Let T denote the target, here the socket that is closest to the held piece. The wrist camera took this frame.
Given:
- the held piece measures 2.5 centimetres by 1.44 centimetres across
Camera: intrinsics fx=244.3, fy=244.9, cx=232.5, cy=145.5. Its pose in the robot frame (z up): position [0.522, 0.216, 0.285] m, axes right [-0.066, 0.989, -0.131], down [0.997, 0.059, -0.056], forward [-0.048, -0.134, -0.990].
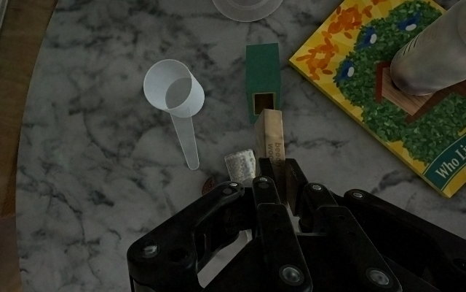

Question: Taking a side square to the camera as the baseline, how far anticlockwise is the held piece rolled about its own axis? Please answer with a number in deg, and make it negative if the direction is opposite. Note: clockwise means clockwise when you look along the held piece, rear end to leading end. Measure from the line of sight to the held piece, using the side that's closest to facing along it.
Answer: -20
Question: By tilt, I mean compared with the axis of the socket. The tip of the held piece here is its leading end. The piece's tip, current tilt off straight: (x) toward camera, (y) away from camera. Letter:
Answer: x
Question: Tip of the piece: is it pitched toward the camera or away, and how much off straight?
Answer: Toward, 4°
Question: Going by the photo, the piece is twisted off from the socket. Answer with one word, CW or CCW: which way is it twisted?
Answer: CW
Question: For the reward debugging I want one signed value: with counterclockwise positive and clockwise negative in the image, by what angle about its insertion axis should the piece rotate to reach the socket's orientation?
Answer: 19°
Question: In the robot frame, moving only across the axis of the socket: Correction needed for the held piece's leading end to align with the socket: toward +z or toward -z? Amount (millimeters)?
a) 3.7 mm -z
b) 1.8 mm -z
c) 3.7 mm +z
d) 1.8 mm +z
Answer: a
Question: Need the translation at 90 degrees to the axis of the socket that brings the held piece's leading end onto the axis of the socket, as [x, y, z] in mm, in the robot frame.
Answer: [2.0, -2.1, -3.7]
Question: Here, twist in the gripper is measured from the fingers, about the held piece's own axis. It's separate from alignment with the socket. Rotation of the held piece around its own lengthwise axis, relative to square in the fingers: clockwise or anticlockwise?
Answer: clockwise
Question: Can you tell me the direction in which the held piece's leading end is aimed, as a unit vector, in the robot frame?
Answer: [-0.93, -0.09, -0.36]
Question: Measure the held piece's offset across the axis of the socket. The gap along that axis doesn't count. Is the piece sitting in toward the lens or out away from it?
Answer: in
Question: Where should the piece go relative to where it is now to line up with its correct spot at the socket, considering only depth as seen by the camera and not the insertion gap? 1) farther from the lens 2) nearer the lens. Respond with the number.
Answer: 1
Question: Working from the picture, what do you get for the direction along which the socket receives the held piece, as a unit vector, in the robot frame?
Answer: [-0.90, -0.08, -0.42]
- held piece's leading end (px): (267, 117)
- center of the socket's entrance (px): (264, 104)
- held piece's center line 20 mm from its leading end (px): (268, 140)
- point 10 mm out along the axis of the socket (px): (264, 114)
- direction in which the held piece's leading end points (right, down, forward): [0.02, -0.91, 0.42]
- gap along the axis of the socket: 16.3 mm
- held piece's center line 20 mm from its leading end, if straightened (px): (268, 139)
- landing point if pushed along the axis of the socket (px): (266, 101)
